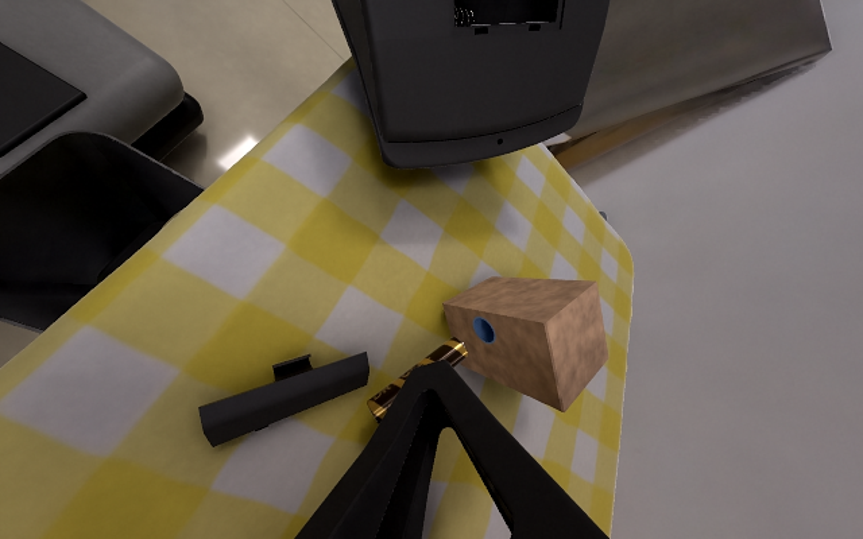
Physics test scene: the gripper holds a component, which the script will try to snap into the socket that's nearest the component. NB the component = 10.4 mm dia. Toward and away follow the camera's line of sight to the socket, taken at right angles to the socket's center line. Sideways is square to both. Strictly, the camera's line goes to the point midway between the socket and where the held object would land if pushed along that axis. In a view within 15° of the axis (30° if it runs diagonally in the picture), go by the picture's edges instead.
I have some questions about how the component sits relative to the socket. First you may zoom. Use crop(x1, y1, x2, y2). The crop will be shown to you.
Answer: crop(400, 250, 540, 390)
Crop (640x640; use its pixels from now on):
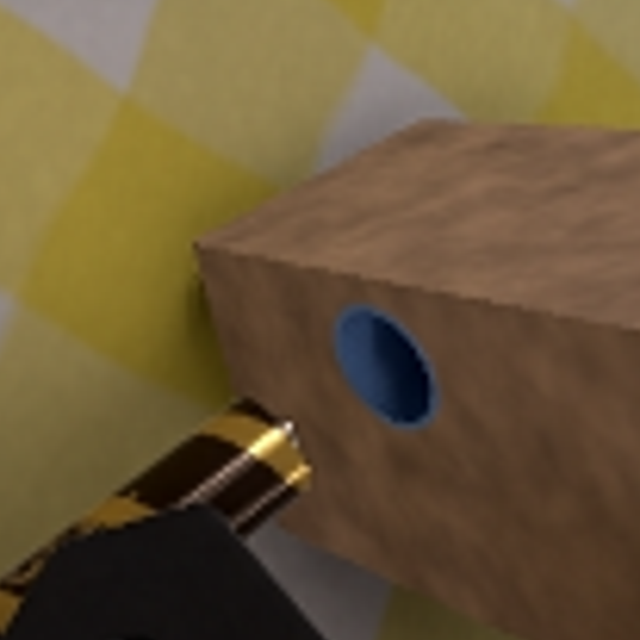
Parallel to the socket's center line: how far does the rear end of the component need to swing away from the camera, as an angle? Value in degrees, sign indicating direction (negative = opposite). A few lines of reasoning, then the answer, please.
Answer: Leading end at [286, 432]
10 mm back along its center line: [203, 497]
If it were straight, that would be at [206, 486]
The difference has a component of 10.9 px away from the camera
At about 4.92 px/mm, that's 10.9 / 4.92 = 2.2 mm
Its rear end leans asin(2.2 / 10) = 13° that way, so its leading end points toward the camera
So: -13
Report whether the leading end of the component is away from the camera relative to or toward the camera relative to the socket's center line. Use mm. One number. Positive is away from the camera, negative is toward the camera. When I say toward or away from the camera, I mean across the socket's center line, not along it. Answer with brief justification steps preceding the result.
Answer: Leading end at [286, 432], socket at [383, 367]
Gap along the axis ≈ 12.6 mm
Pushed straight in, it lands at [375, 371]
Its miss has a component of 9.2 px away from the camera
Scale that way ≈ 5.88 px/mm
Offset = 9.2 / 5.88 = 1.6 mm
So: +1.6
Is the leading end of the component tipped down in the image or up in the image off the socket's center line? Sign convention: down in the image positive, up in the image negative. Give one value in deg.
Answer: -3
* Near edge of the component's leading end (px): [300, 424]
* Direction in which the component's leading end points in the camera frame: [0.79, -0.49, 0.36]
